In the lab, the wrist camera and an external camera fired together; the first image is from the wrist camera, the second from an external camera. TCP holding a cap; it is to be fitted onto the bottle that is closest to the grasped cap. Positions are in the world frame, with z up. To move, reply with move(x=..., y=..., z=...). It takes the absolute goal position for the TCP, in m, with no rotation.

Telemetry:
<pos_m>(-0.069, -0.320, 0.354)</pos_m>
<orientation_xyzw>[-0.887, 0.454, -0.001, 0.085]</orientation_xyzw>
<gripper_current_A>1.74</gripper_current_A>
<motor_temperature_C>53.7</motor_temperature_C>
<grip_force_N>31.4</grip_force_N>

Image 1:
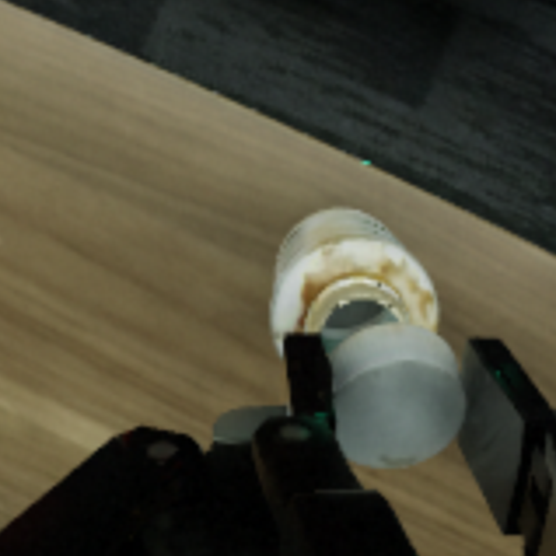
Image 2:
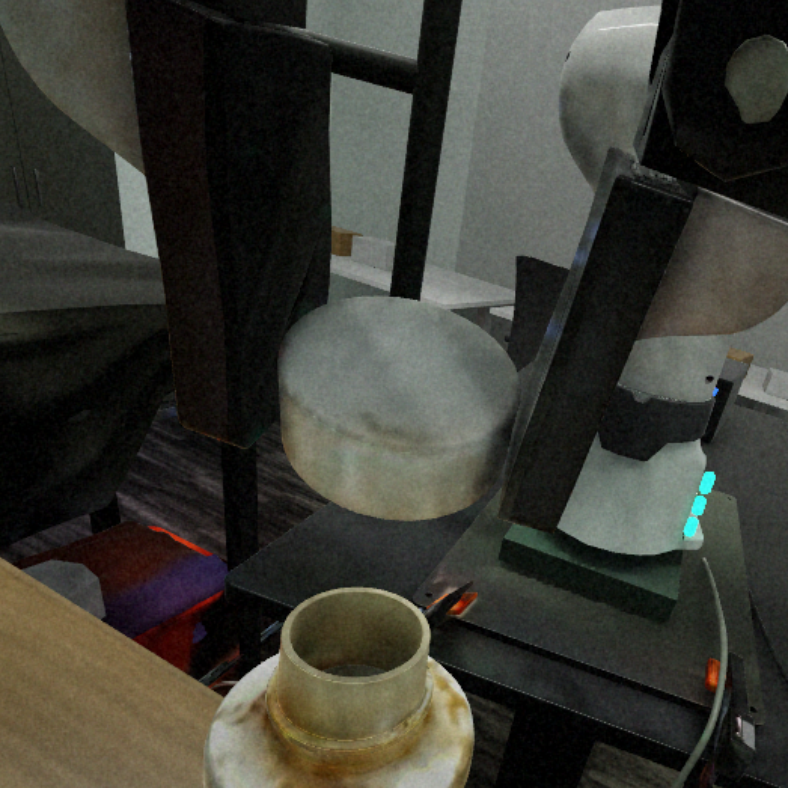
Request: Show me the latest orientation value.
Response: [-0.887, 0.454, -0.001, 0.085]
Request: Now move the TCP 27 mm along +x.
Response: move(x=-0.042, y=-0.320, z=0.354)
